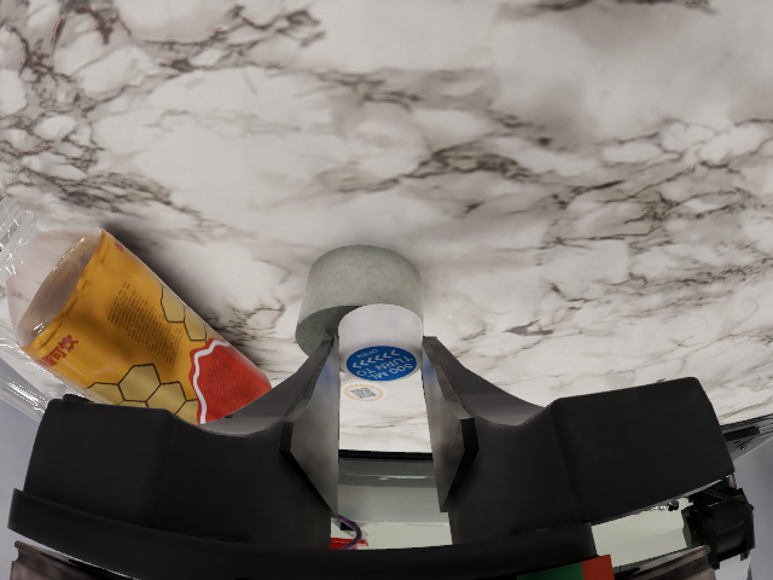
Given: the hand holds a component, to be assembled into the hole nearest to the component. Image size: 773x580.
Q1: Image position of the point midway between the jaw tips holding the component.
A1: (380, 333)
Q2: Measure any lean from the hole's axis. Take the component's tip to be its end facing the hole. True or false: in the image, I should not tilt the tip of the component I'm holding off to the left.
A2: True
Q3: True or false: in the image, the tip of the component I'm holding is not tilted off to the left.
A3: False
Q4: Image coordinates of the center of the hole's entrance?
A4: (358, 344)
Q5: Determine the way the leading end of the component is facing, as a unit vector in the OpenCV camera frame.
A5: [-0.03, -0.76, 0.65]
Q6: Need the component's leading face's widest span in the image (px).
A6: 84 px
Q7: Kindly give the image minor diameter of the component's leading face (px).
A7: 49 px
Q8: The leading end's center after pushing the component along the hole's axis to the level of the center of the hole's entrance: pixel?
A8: (381, 324)
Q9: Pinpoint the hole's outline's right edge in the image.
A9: (398, 348)
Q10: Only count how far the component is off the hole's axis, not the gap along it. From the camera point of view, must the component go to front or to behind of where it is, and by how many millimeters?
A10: To behind, 15.2 mm
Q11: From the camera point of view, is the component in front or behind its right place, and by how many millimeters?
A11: In front, 15.2 mm
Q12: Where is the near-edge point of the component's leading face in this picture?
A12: (383, 303)
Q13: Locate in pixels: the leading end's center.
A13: (380, 329)
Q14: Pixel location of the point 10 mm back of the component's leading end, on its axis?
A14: (381, 352)
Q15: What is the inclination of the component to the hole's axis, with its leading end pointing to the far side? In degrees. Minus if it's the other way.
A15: +0.7
